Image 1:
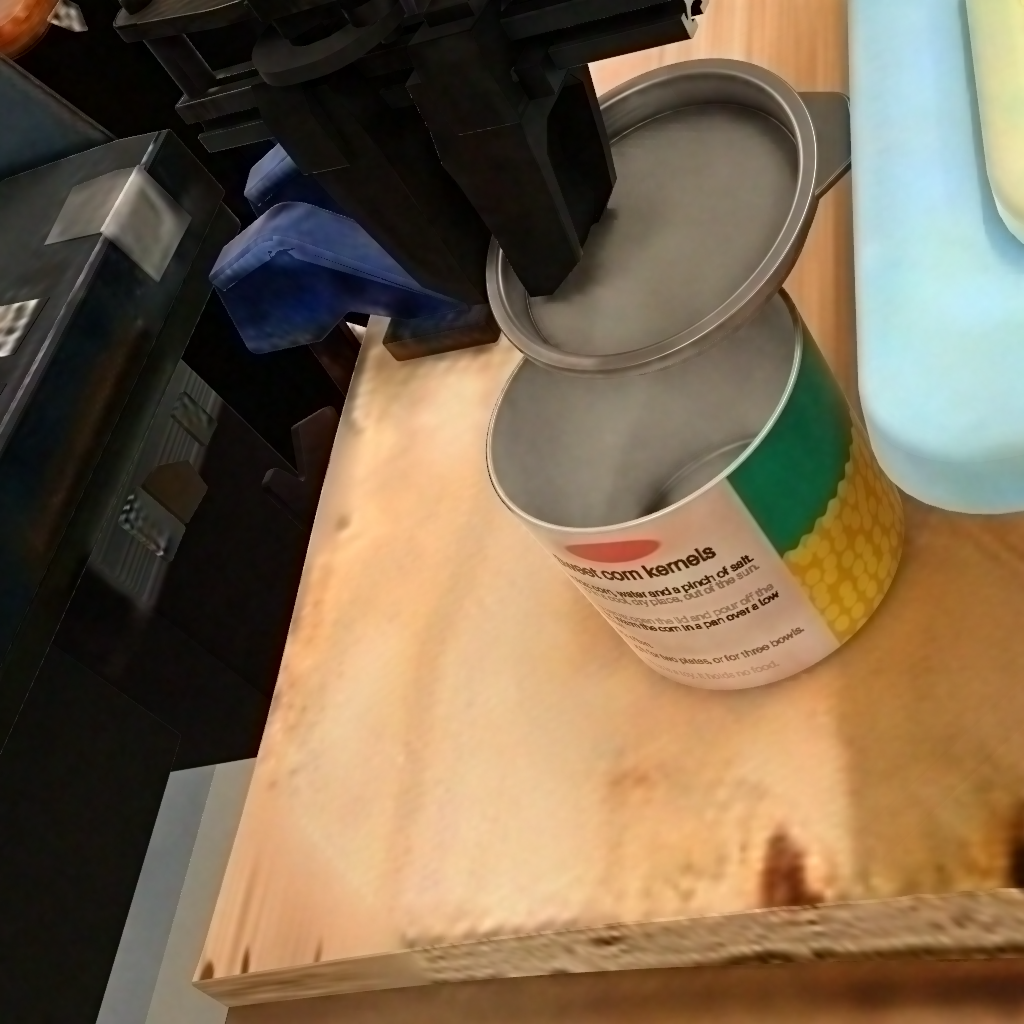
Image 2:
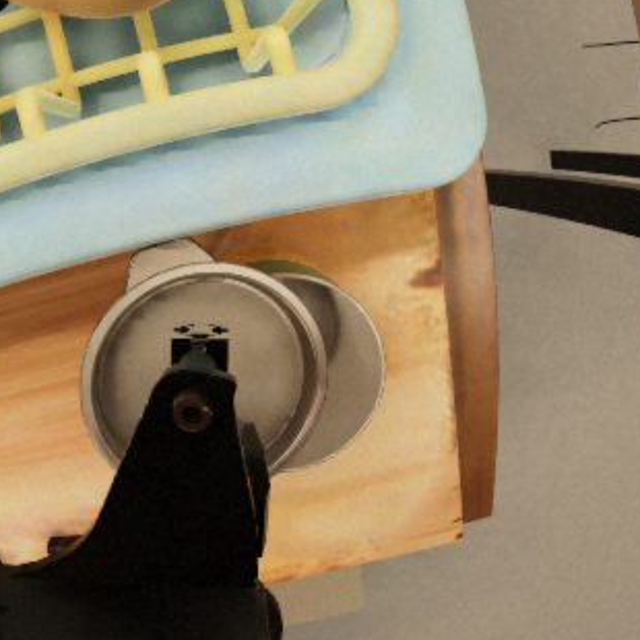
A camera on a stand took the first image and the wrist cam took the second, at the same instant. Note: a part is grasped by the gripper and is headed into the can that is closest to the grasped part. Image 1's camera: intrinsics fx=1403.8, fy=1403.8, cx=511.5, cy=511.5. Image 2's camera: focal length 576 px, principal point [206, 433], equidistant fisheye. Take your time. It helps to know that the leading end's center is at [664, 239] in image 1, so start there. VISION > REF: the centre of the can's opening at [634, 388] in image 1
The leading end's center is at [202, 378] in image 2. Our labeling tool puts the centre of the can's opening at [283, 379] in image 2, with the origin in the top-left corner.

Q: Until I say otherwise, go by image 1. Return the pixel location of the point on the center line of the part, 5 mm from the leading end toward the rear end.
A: [650, 222]

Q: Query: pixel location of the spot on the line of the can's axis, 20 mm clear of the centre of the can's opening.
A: [580, 311]

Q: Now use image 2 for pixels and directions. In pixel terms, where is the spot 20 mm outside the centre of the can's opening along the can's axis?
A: [295, 408]

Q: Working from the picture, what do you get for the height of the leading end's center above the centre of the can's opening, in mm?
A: 12

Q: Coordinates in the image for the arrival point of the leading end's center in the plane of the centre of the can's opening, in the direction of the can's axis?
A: [201, 363]

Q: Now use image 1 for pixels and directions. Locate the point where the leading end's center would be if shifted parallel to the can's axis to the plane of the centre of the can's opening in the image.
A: [693, 285]

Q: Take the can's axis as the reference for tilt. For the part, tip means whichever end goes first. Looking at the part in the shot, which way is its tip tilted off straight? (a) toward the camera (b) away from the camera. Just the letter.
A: b

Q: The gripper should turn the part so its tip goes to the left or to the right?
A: So the tip goes to the left.

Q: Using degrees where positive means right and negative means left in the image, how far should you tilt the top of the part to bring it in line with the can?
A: 6°

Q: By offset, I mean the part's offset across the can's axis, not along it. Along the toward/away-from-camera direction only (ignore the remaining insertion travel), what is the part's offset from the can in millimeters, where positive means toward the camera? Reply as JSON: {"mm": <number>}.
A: {"mm": -15}

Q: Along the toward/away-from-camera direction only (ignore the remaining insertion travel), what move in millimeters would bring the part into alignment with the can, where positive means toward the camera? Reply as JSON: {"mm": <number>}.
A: {"mm": 15}

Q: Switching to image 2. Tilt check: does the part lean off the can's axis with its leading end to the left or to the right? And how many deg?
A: 10° left

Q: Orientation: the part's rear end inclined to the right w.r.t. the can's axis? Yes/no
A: Yes
